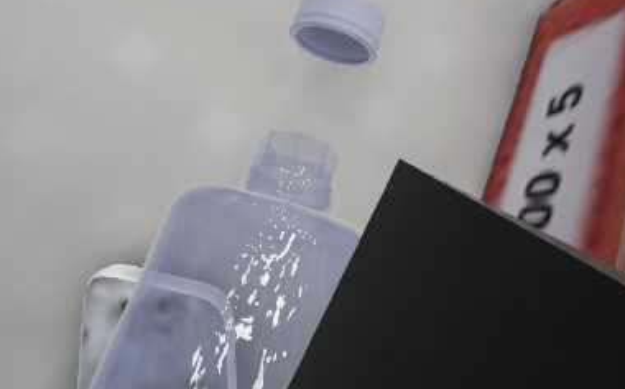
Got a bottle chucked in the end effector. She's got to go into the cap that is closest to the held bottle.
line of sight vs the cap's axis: 67 deg
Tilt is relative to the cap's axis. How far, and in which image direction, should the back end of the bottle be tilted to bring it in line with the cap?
2° to the left
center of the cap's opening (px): (332, 46)
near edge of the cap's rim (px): (337, 30)
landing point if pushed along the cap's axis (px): (331, 53)
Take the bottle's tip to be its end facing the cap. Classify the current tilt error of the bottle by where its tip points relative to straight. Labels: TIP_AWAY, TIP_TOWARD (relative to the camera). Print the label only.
TIP_AWAY
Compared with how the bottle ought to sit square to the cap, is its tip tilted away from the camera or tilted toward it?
Away from the camera
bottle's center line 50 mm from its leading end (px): (246, 330)
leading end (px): (300, 148)
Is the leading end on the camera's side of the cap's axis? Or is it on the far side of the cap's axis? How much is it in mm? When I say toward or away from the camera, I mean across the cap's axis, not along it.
far side, 6 mm
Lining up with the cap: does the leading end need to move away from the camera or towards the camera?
towards
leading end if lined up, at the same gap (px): (299, 145)
